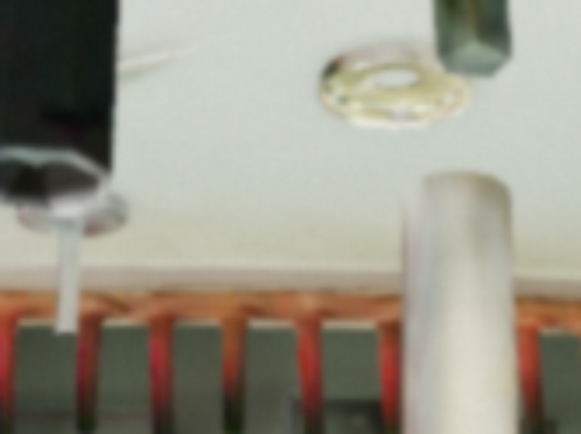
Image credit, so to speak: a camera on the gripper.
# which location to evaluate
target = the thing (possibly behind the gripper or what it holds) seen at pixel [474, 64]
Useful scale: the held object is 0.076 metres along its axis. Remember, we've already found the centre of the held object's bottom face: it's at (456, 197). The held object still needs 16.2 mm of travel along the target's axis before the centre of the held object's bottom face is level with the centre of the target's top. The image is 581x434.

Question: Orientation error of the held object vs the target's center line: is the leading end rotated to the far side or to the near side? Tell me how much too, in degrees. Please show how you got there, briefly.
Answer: If it were straight, the held object would be seen about 70° from end-on
It's seen about 62° from end-on
Its back end leans 70 - 62 = 8° to the near side, so its leading end points to the far side
Answer: Far side, 8°
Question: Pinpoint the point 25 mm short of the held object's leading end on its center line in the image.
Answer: (459, 406)
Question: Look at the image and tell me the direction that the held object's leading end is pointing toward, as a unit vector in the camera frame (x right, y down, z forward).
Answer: [0.00, -0.97, 0.26]
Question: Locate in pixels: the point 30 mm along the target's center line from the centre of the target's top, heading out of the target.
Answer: (484, 310)
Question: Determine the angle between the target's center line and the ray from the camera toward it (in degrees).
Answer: 63°
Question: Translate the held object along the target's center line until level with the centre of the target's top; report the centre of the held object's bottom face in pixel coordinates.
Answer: (451, 70)
